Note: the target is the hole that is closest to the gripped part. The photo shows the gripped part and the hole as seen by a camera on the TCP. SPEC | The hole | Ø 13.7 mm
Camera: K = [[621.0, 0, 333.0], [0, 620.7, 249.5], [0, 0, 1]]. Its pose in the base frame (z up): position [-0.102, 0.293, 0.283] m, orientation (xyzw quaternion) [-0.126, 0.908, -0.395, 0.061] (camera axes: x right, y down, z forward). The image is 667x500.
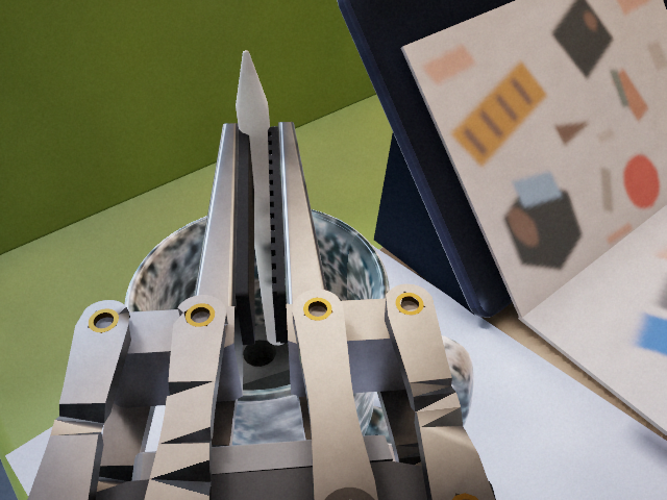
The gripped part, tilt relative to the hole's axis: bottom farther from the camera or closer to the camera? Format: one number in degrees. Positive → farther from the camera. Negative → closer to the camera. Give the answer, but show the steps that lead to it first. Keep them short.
If it were straight, the gripped part would be seen about 39° from end-on
It's seen about 36° from end-on
Its top leans 39 - 36 = 3° closer to the camera, so its bottom points farther from the camera
Answer: 3
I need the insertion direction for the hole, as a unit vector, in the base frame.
[0.00, 0.00, -1.00]
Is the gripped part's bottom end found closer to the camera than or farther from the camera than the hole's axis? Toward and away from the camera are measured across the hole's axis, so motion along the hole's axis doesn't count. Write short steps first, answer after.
Bottom at (278, 338), hole at (259, 353)
Gap along the axis ≈ 2.0 mm
Pushed straight in, it lands at (278, 341)
Its miss has a component of 8.2 px farther from the camera
Scale that way ≈ 1.91 px/mm
Offset = 8.2 / 1.91 = 4.3 mm
Answer: farther
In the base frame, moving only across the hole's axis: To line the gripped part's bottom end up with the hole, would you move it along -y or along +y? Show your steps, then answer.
Move right ≈ -8.3 mm, along [-0.90, -0.44, 0.00]
Move farther from the camera ≈ -4.3 mm, along [0.44, -0.90, 0.00]
y: -8.3 × -0.44 + -4.3 × -0.9 = 7.5 mm
Answer: +y
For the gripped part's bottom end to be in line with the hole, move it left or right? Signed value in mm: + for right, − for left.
-8.3
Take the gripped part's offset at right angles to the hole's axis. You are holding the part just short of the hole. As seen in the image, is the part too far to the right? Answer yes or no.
Yes
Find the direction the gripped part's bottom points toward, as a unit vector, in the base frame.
[0.03, -0.06, -1.00]
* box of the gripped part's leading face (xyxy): [268, 330, 288, 347]
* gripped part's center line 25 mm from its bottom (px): (273, 301)
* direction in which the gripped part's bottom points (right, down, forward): [0.00, 0.69, 0.73]
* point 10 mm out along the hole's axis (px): (257, 337)
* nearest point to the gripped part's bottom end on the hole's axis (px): (259, 350)
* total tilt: 4 degrees
